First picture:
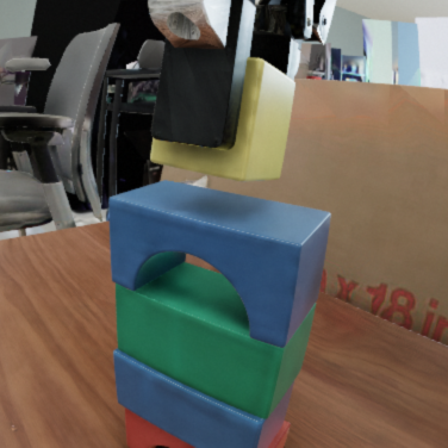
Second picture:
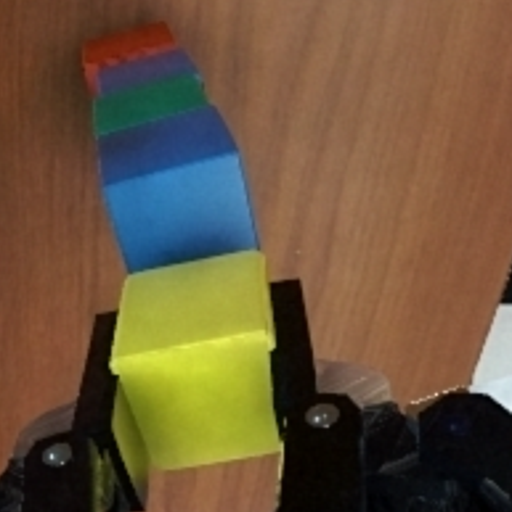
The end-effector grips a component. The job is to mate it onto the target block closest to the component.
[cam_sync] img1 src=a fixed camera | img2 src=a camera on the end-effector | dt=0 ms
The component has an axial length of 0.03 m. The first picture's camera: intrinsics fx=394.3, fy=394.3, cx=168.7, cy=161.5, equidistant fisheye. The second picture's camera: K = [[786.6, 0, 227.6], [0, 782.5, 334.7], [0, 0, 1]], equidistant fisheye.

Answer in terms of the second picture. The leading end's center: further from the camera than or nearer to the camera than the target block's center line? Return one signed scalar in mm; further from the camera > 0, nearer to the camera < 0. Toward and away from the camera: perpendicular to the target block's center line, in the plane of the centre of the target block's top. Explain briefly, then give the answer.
The second picture: leading end at (209, 316), target block at (202, 289)
The first picture: leading end at (217, 171), target block at (217, 204)
Let g be the gap along the axis, d the offset away from the second picture's camera, and s the offset to the right in the second picture
s ≈ -0.2 mm
In the second picture it looks 5.9 mm out along the axis: 0.56 g + 0.83 d = 5.9
In the first picture it looks 9.3 mm out along the axis: 0.95 g + 0.14 d - 0.27 s = 9.3
Solving: g = 9.6 mm, d = 0.6 mm
Final answer: 0.6
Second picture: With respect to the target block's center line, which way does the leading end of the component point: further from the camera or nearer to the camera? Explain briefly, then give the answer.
If it were straight, the component would be seen about 36° from end-on
It's seen about 34° from end-on
Its back end leans 36 - 34 = 2° nearer to the camera, so its leading end points further from the camera
Final answer: further
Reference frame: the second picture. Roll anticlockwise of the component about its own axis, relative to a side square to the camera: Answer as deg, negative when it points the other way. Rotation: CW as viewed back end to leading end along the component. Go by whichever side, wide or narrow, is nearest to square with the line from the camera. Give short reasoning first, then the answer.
Across its leading end, its midline runs from (142, 329) to (277, 302)
Square to the camera, that would run from (140, 315) to (278, 317)
So it's rolled about 15° anticlockwise
Final answer: 15
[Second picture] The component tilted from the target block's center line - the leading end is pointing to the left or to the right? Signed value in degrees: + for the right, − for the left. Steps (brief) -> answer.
Leading end at (209, 316)
20 mm back along its center line: (208, 375)
If it were straight, that would be at (227, 374)
The difference has a component of 18.1 px to the left
At about 5.28 px/mm, that's 18.1 / 5.28 = 3.4 mm
Its back end leans asin(3.4 / 20) = 10° that way, so its leading end points to the right
Final answer: 10
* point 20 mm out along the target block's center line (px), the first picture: (220, 135)
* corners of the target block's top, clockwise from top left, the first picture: (106, 196), (165, 179), (331, 210), (301, 244)
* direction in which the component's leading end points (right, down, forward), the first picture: [-0.15, 0.98, 0.08]
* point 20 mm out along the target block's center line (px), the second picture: (218, 342)
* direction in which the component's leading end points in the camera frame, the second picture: [-0.01, -0.58, 0.81]
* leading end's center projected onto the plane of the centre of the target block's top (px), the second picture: (201, 291)
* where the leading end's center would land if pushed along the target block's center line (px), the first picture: (216, 204)
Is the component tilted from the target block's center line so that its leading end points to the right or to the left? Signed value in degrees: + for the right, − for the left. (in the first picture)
-7
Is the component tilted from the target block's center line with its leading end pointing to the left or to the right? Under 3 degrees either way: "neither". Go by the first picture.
left
